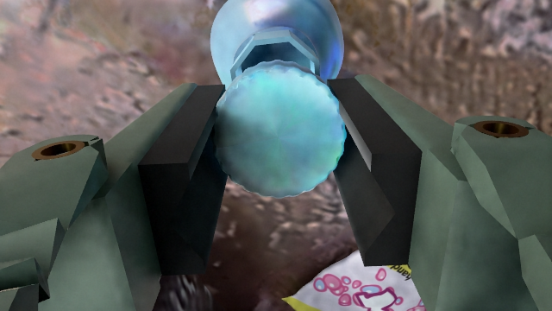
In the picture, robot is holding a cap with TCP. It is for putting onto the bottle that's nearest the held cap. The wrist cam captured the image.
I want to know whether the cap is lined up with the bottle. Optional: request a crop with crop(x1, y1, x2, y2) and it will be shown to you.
crop(160, 0, 390, 230)
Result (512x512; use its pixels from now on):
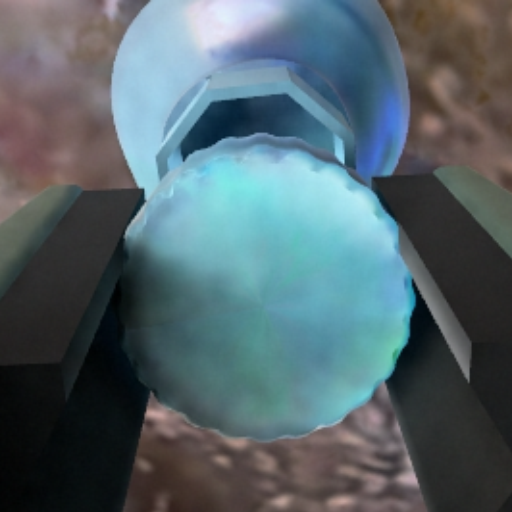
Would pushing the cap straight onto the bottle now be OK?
Not yet. Swing the cap's back end 7° further from the camera, pivoting on its leading end. Move the cap 8 mm nearer to the camera. Then guide it straight on.
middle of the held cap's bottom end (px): [262, 265]
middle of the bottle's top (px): [259, 186]
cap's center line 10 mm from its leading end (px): [263, 284]
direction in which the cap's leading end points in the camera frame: [-0.01, -0.31, 0.95]
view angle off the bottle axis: 14°
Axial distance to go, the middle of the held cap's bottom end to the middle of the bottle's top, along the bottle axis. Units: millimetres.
Hard to tell from nearly end-on: about 0 to 11 mm. A side view would settle it.
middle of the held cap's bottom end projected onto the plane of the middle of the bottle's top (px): [262, 249]
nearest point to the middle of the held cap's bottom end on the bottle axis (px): [259, 199]
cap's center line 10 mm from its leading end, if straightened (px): [262, 294]
